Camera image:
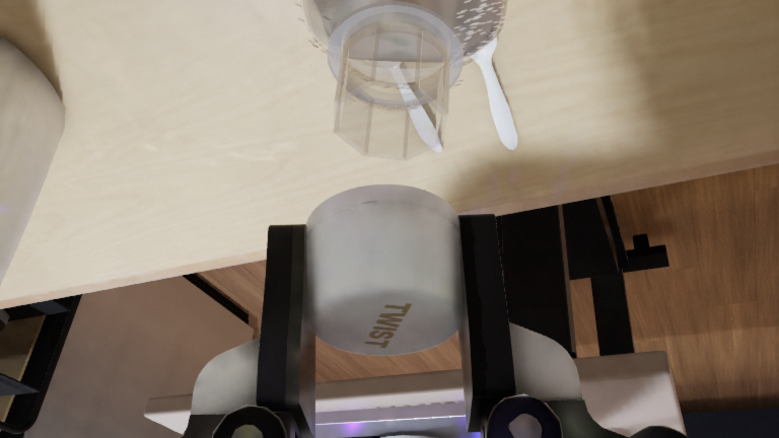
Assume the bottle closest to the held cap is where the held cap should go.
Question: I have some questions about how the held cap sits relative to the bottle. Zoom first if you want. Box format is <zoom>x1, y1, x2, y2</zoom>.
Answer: <zoom>230, 40, 580, 390</zoom>
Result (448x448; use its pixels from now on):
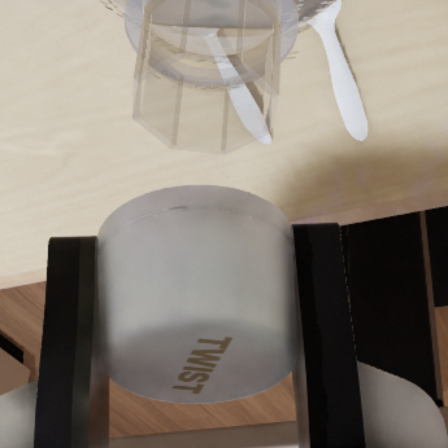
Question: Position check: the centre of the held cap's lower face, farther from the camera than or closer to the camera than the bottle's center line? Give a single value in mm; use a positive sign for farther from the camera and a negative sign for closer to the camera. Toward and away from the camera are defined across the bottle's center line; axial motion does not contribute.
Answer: +5.3
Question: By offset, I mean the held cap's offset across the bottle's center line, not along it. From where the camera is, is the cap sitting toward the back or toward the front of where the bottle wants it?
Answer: back
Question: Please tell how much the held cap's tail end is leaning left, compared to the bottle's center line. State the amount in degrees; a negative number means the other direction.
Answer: -5.5
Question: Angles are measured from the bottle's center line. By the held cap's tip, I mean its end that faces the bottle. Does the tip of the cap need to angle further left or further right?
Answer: Further right
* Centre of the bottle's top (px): [204, 106]
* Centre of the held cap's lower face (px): [195, 244]
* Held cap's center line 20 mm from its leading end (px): [198, 355]
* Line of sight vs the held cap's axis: 55.9 degrees
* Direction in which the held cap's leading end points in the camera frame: [-0.03, -0.82, 0.58]
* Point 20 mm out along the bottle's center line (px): [196, 199]
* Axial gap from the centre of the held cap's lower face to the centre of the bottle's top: 25.4 mm
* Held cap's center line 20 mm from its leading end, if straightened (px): [185, 356]
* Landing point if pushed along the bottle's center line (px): [205, 127]
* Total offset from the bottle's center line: 5.3 mm
